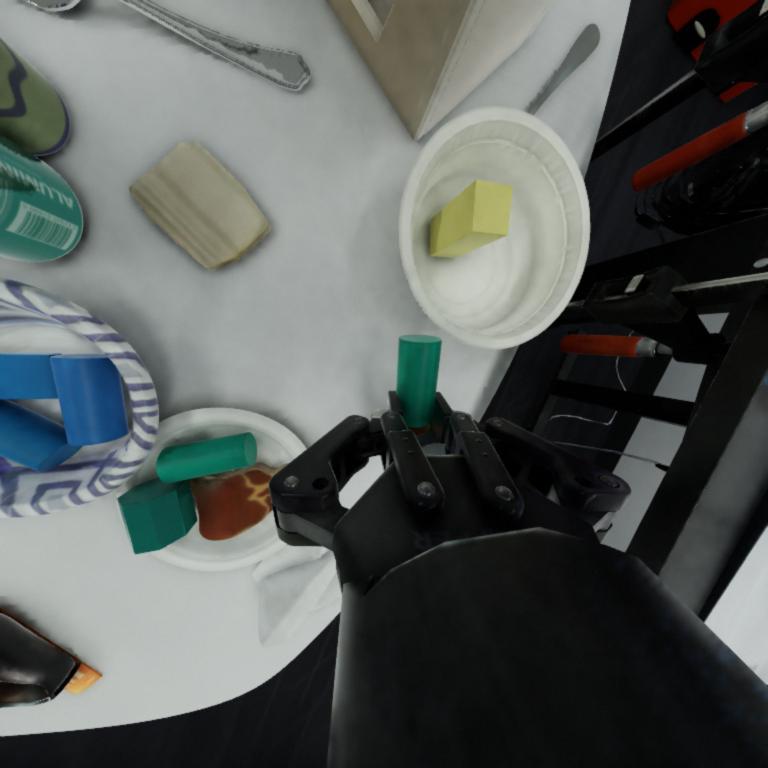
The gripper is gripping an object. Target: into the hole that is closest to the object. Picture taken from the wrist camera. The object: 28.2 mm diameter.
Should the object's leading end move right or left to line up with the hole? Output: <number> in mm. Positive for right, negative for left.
-2.0

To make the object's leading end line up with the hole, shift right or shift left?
left

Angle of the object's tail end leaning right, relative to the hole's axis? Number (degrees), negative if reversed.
1.3

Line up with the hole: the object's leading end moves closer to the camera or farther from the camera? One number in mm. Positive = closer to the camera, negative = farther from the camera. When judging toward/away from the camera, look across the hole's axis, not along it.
-0.2

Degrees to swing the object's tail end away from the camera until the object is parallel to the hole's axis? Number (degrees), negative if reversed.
-5.6

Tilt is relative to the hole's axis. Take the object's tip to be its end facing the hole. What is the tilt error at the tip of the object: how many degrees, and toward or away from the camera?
5.6° toward the camera
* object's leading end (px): (413, 417)
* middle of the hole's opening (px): (410, 422)
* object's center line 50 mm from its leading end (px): (418, 352)
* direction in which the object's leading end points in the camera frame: [-0.02, 0.93, 0.37]
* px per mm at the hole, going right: 1.3
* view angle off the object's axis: 60.2°
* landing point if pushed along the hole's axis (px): (413, 423)
